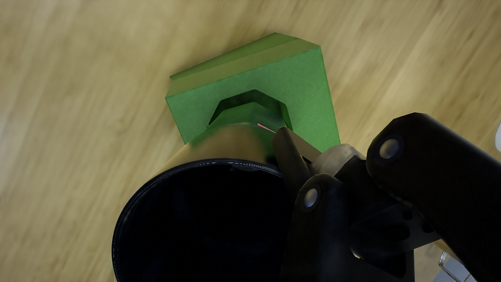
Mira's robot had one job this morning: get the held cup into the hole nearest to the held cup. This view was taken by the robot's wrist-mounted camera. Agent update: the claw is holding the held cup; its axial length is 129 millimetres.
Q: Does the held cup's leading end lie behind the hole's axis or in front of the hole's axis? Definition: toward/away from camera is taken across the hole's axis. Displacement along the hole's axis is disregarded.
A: behind

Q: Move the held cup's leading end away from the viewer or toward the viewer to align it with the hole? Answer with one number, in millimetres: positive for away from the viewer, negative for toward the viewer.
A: -3

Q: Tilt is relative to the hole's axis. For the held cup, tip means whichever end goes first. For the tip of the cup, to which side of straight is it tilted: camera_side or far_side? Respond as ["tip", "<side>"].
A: ["tip", "far_side"]

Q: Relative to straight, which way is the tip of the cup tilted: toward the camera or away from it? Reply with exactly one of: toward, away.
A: away

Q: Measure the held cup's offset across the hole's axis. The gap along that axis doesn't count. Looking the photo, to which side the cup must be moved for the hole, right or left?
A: Right

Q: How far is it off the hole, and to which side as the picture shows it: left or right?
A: 2 mm to the left

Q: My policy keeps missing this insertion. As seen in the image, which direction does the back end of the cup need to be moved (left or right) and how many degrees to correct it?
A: Right, 8 degrees
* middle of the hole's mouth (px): x=250, y=133
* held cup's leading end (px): x=250, y=140
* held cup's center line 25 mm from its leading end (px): x=248, y=153
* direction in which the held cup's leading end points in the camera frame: [0.05, -0.32, 0.94]
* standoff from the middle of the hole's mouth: 5 mm
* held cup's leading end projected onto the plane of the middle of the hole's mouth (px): x=249, y=138
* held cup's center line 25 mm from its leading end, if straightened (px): x=254, y=156
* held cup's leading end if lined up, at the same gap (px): x=251, y=136
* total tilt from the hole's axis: 11°
